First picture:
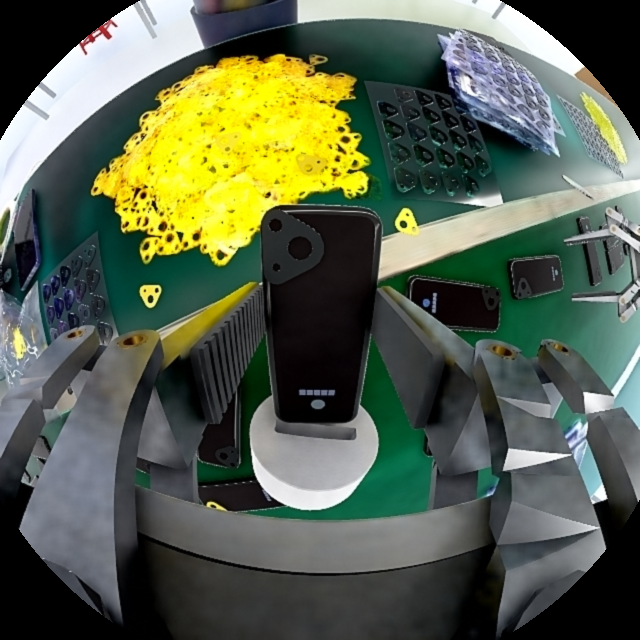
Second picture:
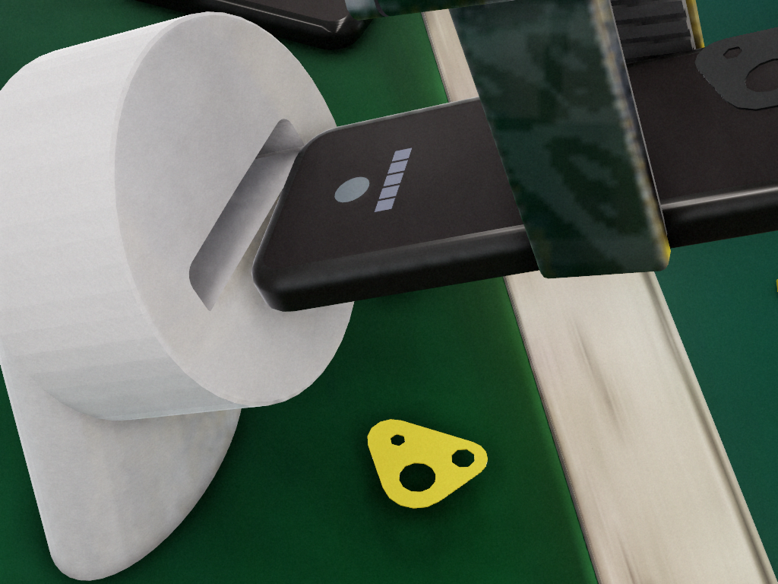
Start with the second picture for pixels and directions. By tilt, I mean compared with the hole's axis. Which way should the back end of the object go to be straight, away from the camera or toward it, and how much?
Toward the camera, 8.2 degrees.
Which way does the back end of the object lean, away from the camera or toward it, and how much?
Away from the camera, 8.2 degrees.
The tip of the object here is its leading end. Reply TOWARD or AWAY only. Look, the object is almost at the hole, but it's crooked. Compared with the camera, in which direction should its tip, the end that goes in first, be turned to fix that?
AWAY
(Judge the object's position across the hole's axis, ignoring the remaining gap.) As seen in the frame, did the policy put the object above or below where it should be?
Below
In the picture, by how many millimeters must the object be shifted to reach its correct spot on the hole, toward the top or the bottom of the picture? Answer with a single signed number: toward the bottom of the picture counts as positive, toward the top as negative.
-3.6 mm
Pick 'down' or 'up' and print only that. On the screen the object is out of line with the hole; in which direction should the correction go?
up
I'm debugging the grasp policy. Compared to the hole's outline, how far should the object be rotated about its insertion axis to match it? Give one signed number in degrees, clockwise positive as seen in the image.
1.7°
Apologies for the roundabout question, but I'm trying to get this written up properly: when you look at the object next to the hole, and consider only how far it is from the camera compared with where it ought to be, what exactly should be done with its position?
Move it closer to the camera
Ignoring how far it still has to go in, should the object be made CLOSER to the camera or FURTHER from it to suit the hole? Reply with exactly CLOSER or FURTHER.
CLOSER
